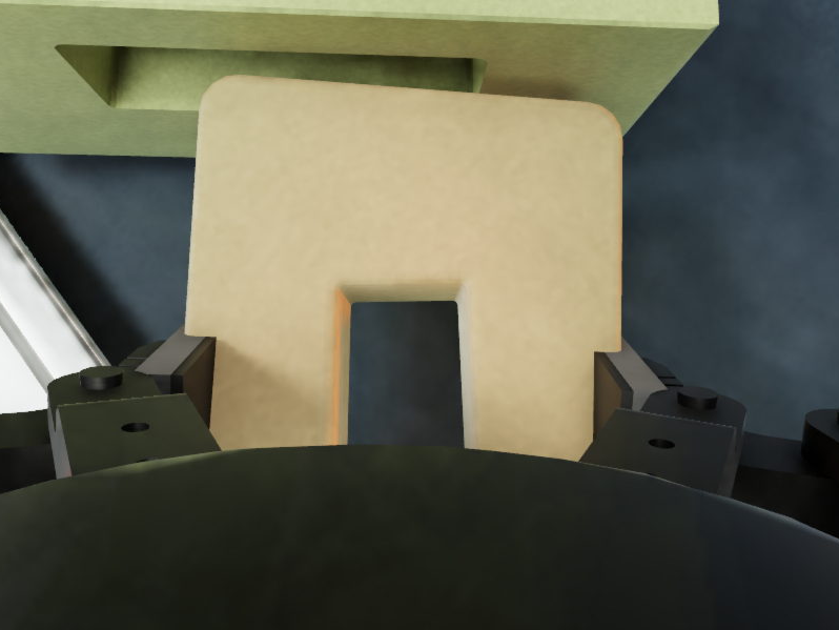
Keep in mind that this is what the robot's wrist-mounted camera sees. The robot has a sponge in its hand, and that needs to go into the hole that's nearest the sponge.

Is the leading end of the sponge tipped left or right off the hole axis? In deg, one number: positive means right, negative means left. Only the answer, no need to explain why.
3

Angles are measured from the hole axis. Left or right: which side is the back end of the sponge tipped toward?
Left

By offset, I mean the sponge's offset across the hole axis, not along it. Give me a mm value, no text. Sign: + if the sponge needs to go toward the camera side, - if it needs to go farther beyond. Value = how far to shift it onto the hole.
-4.6

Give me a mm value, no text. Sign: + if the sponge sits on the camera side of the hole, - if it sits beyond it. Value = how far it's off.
4.6

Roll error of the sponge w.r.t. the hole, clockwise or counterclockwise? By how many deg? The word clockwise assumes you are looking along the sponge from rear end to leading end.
counterclockwise, 1 deg

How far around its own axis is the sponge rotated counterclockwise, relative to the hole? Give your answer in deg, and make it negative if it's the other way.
1

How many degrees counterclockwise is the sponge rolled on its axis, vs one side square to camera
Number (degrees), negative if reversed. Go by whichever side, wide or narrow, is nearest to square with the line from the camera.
1

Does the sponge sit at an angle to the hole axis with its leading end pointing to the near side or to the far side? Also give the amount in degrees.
near side, 1 deg

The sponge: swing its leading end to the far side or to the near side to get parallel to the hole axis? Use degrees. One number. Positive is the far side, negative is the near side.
1

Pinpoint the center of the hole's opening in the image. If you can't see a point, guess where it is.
(284, 85)

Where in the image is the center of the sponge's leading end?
(415, 113)

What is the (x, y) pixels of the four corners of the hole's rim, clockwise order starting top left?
(50, 43), (488, 58), (472, 118), (110, 108)

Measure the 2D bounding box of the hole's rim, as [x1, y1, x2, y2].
[50, 43, 488, 118]

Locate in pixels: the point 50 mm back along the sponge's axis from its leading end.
(394, 402)

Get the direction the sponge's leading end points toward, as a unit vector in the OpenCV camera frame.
[0.06, -0.99, 0.15]

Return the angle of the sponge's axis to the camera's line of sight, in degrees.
73 deg

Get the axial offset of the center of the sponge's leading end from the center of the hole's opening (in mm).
5.7 mm

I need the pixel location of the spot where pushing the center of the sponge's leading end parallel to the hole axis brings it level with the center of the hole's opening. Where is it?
(416, 82)
